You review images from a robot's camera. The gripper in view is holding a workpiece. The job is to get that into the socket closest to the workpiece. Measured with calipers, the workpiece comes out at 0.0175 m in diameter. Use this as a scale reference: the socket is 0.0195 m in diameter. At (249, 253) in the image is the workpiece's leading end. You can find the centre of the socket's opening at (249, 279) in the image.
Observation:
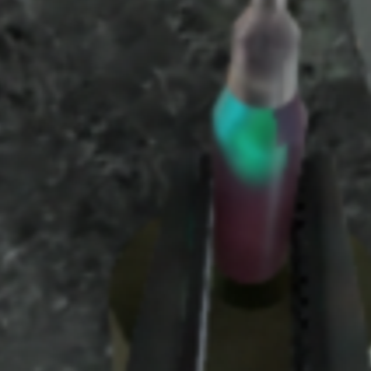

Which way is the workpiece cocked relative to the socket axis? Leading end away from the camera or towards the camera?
Away
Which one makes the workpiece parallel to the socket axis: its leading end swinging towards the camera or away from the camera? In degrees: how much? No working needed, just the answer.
Towards, 13 degrees
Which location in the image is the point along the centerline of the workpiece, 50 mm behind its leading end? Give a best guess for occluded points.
(261, 90)
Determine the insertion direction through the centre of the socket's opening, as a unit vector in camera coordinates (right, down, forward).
[-0.08, 0.84, 0.54]
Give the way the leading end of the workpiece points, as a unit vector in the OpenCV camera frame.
[-0.07, 0.70, 0.71]
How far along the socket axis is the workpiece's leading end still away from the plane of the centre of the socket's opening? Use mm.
10.0 mm
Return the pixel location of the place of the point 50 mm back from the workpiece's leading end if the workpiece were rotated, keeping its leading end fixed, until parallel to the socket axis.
(265, 57)
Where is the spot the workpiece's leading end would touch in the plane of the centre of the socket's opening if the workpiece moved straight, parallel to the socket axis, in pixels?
(246, 285)
